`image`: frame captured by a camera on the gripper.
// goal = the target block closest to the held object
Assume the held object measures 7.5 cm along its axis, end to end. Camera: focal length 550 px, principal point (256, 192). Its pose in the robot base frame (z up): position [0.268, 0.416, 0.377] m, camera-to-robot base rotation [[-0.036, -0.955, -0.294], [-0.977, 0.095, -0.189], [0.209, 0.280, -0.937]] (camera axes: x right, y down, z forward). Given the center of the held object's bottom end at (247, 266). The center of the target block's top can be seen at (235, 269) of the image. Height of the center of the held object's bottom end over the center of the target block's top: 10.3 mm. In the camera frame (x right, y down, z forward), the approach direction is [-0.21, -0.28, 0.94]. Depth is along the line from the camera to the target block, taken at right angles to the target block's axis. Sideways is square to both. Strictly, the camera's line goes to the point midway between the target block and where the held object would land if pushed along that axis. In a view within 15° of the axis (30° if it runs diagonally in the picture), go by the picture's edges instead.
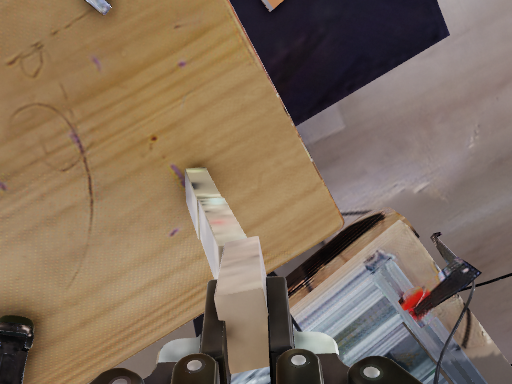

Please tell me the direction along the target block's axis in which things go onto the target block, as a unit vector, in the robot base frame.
[0.00, 0.00, -1.00]

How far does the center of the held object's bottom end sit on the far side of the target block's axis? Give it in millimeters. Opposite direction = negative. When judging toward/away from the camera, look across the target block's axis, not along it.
-4.2

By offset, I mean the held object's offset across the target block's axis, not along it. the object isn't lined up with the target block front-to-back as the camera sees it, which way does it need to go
back, away from the camera

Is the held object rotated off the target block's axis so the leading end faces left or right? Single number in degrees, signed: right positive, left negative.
+6.4

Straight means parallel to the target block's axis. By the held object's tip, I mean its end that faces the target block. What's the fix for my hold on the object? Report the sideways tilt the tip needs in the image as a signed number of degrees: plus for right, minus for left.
-6.4°

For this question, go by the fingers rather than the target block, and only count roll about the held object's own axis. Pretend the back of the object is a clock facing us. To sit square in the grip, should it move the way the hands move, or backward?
It should move the way the hands move, 8.5°.

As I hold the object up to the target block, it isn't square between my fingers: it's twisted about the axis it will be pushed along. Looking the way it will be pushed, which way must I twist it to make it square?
Clockwise

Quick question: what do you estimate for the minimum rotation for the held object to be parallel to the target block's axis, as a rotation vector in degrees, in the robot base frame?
[10, -10, 0]

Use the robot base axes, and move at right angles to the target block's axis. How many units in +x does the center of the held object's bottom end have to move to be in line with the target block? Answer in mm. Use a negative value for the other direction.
-5.8

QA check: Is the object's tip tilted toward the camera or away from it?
The tip is tilted 13.3° away from the camera.

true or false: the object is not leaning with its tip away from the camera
false

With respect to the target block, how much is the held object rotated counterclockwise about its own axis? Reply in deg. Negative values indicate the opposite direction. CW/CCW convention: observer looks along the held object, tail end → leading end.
+8.9
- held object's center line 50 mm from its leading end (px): (247, 302)
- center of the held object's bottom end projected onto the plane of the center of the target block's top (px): (242, 257)
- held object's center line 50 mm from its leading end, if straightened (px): (274, 324)
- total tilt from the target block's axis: 14.7 deg
